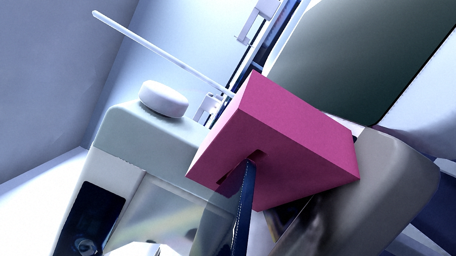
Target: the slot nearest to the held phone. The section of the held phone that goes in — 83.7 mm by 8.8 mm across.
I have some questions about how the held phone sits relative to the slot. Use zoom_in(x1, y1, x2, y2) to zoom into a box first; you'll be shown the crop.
zoom_in(170, 96, 330, 256)
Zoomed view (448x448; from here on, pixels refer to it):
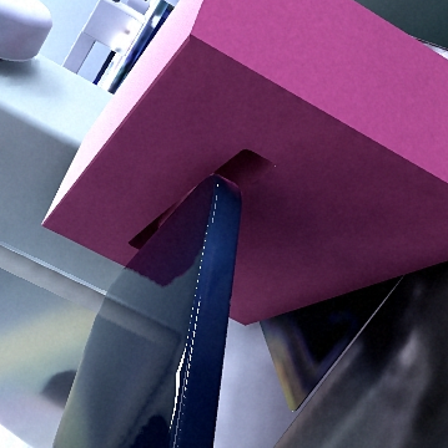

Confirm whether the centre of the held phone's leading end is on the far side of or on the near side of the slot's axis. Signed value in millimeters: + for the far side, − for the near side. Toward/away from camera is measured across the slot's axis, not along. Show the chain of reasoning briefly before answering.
Leading end at (165, 236), slot at (187, 211)
Gap along the axis ≈ 9.4 mm
Pushed straight in, it lands at (173, 211)
Its miss has a component of 4.8 px to the far side
Scale that way ≈ 1.48 px/mm
Offset = 4.8 / 1.48 = 3.2 mm
Answer: 3.2

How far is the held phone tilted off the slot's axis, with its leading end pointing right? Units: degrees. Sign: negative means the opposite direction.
-3

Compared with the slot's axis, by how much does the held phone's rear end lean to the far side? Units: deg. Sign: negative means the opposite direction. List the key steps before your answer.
If it were straight, the held phone would be seen about 65° from end-on
It's seen about 53° from end-on
Its rear end leans 65 - 53 = 12° to the near side, so its leading end points to the far side
Answer: -12

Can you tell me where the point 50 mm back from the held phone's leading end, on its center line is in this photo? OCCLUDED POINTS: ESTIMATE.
(124, 402)

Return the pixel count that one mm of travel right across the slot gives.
3.1

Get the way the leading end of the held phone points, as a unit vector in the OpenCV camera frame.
[0.20, -0.58, 0.79]

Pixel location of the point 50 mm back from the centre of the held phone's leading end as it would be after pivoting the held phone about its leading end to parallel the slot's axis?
(110, 410)

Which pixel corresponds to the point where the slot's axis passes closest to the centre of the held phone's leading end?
(180, 237)

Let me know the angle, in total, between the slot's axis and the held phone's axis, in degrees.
12 degrees
